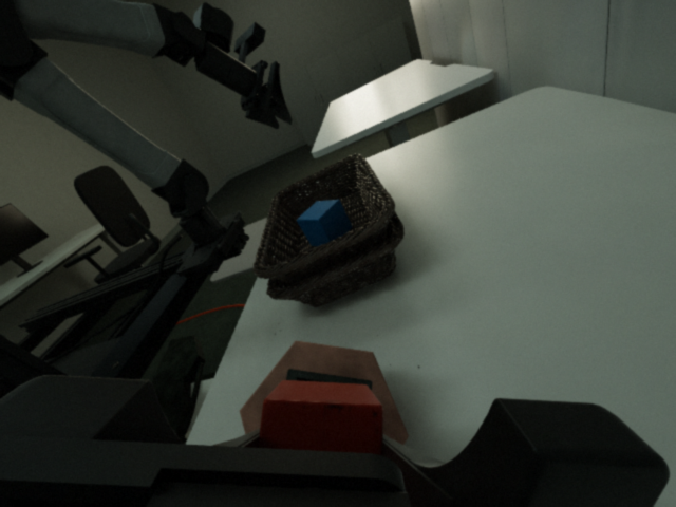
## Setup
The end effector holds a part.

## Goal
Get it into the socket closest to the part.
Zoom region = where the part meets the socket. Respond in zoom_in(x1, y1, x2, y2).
zoom_in(230, 307, 430, 507)
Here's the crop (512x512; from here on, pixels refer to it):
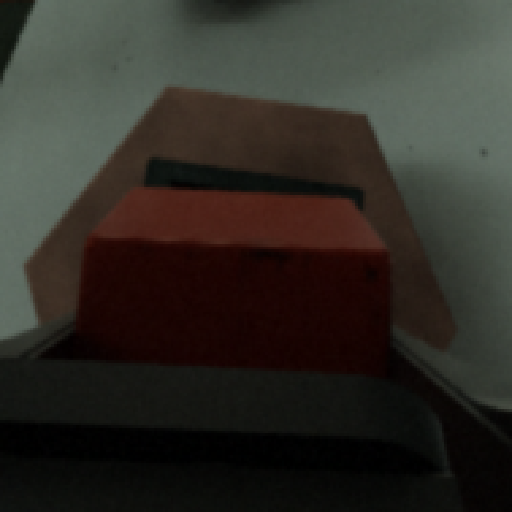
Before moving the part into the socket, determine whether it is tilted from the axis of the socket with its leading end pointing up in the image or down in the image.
Up
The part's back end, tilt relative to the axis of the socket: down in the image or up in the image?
Down
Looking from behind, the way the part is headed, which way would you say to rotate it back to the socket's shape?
Clockwise.
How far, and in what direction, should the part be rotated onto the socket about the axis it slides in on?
5 degrees clockwise
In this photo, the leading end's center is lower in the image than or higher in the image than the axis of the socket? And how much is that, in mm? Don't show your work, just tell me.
Higher, 2 mm
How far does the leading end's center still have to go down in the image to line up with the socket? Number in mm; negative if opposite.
2
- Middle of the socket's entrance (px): (239, 298)
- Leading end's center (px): (234, 316)
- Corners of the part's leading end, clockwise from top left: (132, 185), (352, 197), (345, 458), (106, 447)
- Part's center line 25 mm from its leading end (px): (232, 361)
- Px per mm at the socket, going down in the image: 4.4
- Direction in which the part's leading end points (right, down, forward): [-0.03, 0.26, 0.96]
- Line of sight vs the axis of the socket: 10°
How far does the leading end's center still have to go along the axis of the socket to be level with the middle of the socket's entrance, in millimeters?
Hard to tell from nearly end-on: probably 25 to 48 mm. A look from the side would settle it.
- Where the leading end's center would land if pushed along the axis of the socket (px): (236, 287)
